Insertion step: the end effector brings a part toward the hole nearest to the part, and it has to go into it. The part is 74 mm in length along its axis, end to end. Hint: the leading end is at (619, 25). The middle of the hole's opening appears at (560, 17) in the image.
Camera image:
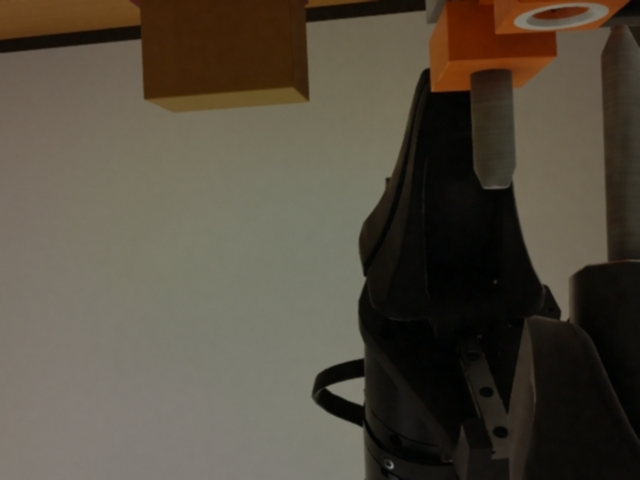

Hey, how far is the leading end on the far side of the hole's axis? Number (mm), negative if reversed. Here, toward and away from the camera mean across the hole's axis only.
-1
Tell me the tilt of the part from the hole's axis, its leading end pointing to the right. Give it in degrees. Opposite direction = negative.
+1
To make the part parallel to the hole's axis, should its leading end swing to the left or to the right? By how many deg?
1° left
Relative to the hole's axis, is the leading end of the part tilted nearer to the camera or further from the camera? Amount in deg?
14° further
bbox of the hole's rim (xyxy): [528, 7, 593, 25]
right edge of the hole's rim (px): (593, 12)
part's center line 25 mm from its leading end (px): (625, 174)
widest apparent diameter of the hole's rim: 65 px
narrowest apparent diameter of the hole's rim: 16 px
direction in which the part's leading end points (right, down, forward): [0.05, -0.97, 0.23]
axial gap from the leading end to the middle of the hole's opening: 3 mm
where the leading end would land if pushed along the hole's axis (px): (618, 7)
